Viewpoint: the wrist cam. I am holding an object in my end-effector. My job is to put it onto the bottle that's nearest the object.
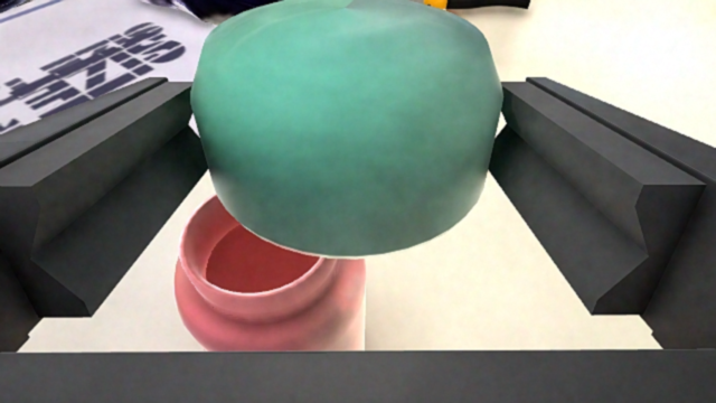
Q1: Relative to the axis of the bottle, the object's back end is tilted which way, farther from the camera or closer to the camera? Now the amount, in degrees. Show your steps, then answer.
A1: Bottom at [348, 162]
30 mm back along its center line: [346, 58]
If it were straight, that would be at [345, 65]
The difference has a component of 8.0 px farther from the camera
At about 2.48 px/mm, that's 8.0 / 2.48 = 3.2 mm
Its back end leans asin(3.2 / 30) = 6° that way, so its bottom points closer to the camera
Answer: Farther, 6°
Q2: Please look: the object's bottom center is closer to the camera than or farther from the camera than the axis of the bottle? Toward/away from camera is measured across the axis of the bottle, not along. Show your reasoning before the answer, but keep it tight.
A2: Bottom at [348, 162], bottle at [259, 231]
Gap along the axis ≈ 38.5 mm
Pushed straight on, it lands at [351, 239]
Its miss has a component of 25.4 px closer to the camera
Scale that way ≈ 2.25 px/mm
Offset = 25.4 / 2.25 = 11.3 mm
Answer: Closer
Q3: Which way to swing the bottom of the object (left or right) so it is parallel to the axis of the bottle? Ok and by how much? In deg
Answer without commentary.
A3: Right, 2°
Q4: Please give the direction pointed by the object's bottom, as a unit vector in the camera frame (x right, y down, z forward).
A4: [0.00, 0.72, 0.69]
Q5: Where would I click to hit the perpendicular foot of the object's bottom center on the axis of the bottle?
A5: [232, 154]
